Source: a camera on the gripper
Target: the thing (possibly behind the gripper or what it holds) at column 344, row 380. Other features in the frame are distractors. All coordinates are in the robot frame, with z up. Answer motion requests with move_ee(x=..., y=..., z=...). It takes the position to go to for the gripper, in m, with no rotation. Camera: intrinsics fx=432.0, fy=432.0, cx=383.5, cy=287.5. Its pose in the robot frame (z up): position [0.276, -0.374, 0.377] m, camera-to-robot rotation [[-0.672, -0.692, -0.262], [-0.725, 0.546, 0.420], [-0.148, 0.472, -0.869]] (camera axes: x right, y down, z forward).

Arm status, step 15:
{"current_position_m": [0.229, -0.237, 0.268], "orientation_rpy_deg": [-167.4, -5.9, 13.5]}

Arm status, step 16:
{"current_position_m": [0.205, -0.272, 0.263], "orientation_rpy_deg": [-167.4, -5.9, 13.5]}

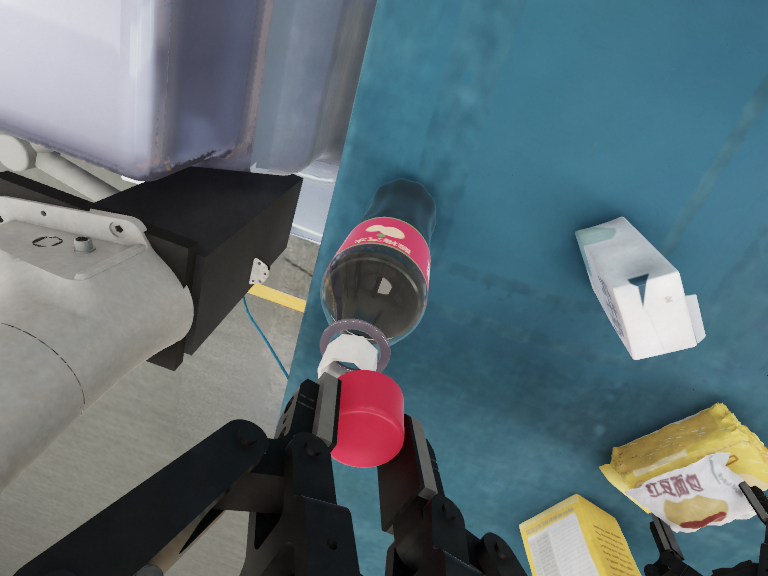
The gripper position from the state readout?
[0.205, -0.272, 0.263]
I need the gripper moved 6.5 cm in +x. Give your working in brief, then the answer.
Now at [0.205, -0.272, 0.263]
Move by [0.065, 0.000, 0.000]
x: 0.205 + 0.065 = 0.270
y: -0.272 + 0.000 = -0.272
z: 0.263 + 0.000 = 0.263
Final answer: move_ee(x=0.270, y=-0.272, z=0.263)
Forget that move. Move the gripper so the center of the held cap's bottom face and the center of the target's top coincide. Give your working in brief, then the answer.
Now at [0.205, -0.272, 0.263]
Move by [0.005, 0.012, -0.015]
x: 0.205 + 0.005 = 0.210
y: -0.272 + 0.012 = -0.260
z: 0.263 - 0.015 = 0.248
Final answer: move_ee(x=0.210, y=-0.260, z=0.248)
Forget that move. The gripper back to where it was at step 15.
move_ee(x=0.229, y=-0.237, z=0.268)
